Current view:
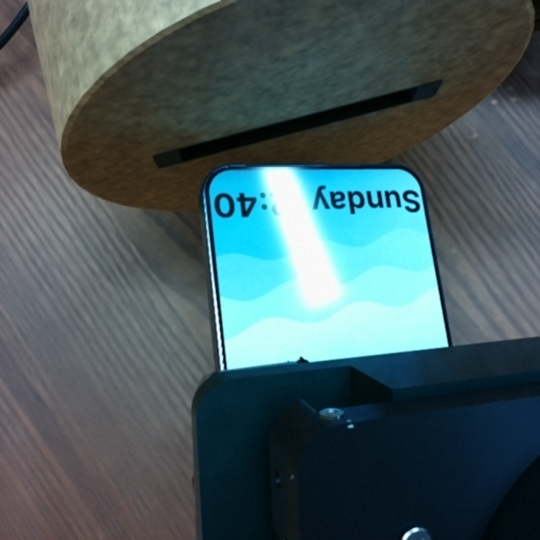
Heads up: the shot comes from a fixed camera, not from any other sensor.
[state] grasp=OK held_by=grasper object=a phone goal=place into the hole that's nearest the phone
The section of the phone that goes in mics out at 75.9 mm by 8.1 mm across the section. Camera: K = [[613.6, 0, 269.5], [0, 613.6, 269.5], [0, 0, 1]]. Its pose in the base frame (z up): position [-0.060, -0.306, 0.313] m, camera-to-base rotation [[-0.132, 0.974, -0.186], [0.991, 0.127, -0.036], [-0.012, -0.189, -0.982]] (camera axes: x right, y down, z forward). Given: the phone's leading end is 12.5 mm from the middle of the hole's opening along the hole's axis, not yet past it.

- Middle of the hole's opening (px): [298, 124]
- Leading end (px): [312, 168]
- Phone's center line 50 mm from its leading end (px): [333, 319]
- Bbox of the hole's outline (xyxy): [177, 86, 418, 161]
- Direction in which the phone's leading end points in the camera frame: [-0.12, -0.97, 0.21]
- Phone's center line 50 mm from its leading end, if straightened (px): [357, 315]
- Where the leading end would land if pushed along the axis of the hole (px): [301, 133]

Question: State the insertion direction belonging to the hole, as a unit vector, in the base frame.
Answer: [-0.92, -0.39, 0.00]

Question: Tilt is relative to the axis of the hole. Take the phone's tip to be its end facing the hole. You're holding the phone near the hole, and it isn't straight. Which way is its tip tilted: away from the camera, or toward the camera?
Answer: away

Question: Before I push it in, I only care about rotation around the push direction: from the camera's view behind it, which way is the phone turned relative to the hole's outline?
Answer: Clockwise

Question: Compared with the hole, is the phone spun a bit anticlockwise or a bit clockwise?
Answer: clockwise

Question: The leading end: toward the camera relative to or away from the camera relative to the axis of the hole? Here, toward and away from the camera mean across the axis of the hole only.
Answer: Away

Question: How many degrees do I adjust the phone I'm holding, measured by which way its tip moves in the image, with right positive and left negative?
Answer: -8°

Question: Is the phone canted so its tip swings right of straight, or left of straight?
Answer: Right

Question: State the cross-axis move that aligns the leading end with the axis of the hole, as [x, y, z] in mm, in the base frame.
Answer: [0.6, -1.3, 7.7]

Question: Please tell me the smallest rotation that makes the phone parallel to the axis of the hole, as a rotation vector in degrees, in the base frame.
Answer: [0, 1, 9]

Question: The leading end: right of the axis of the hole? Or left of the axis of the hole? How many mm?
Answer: Right, 0.2 mm

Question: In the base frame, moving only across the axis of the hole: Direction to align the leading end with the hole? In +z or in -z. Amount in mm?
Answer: +z, 7.7 mm

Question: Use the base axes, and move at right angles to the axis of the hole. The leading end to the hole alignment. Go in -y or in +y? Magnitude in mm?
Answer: -y, 1.3 mm
